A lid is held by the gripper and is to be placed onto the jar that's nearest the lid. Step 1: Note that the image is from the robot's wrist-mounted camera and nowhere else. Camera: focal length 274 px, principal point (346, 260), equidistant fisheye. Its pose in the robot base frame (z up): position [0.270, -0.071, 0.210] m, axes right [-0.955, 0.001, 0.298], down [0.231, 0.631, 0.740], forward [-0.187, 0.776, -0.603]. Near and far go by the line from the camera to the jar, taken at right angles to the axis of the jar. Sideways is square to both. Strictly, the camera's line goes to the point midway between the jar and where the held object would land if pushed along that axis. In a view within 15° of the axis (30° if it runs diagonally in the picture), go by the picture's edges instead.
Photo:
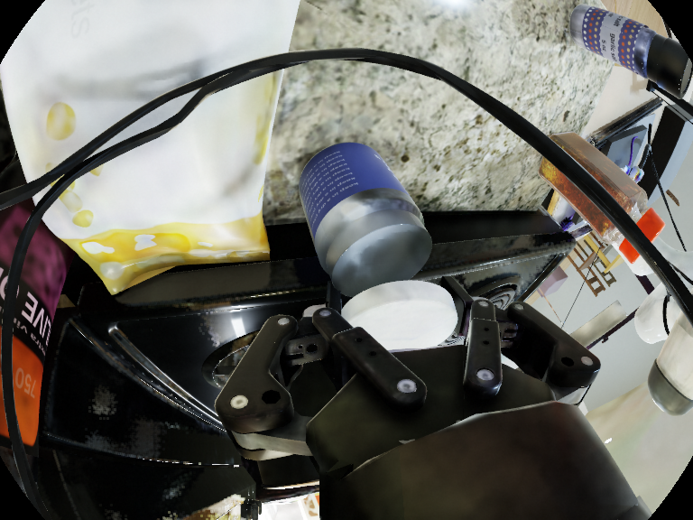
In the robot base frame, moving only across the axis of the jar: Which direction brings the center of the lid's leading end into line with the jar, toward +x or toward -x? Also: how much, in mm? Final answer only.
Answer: 2.2 mm +x

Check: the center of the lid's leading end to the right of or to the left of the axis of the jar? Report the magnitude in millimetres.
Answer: 5.9 mm left

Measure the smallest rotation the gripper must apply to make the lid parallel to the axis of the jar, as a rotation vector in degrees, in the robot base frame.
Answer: [-6, -15, 0]

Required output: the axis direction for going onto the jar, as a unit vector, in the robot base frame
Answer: [0.00, 0.00, -1.00]

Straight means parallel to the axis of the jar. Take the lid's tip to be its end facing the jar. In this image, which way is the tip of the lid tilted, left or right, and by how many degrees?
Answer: Right, 11.8 degrees

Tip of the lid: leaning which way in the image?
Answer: Right

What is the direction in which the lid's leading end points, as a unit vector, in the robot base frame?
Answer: [-0.25, 0.10, -0.96]

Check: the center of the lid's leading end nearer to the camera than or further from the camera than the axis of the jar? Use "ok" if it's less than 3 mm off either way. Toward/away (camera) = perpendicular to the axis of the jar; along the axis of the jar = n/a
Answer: further

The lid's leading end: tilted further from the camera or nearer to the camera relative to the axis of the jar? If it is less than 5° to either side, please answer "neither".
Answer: further

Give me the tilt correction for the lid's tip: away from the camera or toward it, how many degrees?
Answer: Toward the camera, 10.6°

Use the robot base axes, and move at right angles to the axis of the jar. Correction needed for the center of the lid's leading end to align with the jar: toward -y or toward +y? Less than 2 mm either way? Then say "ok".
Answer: -y

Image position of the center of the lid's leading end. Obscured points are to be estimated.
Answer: (397, 318)

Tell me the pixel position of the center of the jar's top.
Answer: (384, 266)

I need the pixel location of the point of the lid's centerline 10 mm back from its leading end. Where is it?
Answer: (399, 333)

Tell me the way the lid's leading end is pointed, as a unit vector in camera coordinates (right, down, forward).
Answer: [-0.04, -0.71, 0.70]

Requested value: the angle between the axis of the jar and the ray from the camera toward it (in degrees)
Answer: 57.4

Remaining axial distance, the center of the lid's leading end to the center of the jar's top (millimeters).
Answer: 20.6 mm

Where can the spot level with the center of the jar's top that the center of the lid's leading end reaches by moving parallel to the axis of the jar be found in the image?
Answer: (383, 288)

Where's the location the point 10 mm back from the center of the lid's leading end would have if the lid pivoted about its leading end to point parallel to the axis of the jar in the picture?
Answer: (404, 333)

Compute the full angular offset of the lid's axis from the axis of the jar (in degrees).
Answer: 15.8
